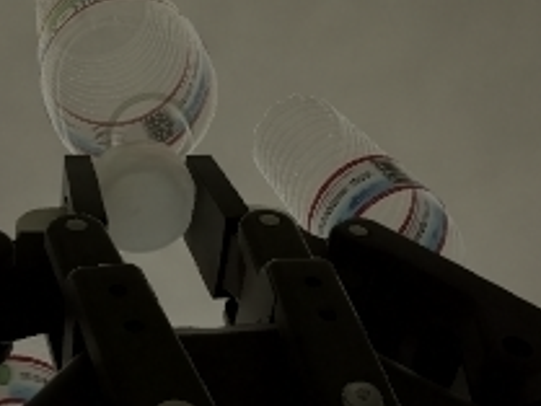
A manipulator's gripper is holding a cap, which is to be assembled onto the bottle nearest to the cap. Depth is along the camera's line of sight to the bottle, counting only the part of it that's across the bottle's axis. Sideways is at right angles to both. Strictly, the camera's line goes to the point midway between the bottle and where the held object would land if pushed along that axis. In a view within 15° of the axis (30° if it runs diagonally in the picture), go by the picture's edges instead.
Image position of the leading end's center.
(136,189)
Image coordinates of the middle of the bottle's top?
(157,150)
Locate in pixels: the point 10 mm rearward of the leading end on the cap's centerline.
(143,206)
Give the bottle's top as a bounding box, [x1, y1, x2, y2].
[118, 114, 194, 184]
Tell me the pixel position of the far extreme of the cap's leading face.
(154,231)
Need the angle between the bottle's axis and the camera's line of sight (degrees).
28°
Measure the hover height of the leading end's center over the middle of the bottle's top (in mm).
18 mm
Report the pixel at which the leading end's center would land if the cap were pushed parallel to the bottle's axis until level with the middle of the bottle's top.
(125,158)
